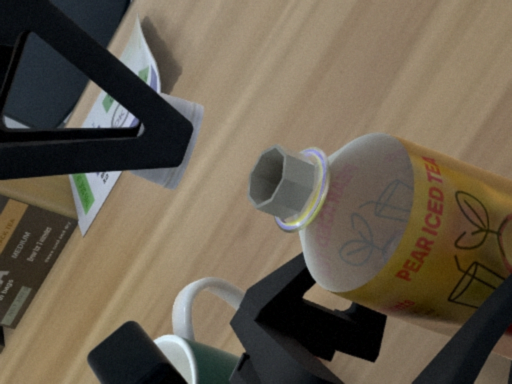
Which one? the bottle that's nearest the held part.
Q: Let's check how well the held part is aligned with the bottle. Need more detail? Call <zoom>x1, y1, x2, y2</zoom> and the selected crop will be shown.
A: <zoom>100, 20, 340, 260</zoom>
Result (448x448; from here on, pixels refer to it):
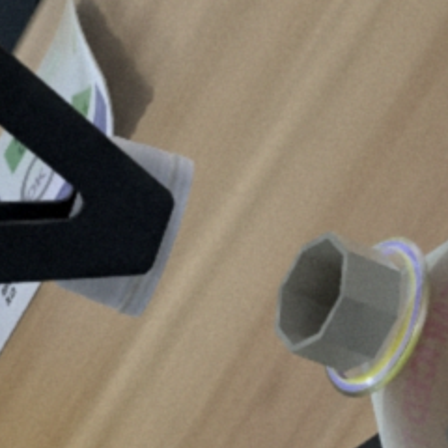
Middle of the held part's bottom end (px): (163, 238)
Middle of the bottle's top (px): (310, 291)
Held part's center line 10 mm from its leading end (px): (111, 220)
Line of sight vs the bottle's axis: 60 degrees
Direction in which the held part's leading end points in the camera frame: [0.92, 0.32, 0.20]
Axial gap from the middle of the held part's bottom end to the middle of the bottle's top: 32.2 mm
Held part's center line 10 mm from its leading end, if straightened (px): (115, 220)
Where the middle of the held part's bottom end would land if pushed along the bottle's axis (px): (309, 295)
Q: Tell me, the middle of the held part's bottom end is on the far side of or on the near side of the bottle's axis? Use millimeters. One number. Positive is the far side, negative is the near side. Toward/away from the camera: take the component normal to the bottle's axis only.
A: -0.3
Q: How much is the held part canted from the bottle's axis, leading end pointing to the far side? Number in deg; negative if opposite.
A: -18
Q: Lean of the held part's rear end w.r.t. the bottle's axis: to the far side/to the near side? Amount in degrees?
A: 18 degrees to the far side
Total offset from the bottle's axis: 0.8 mm
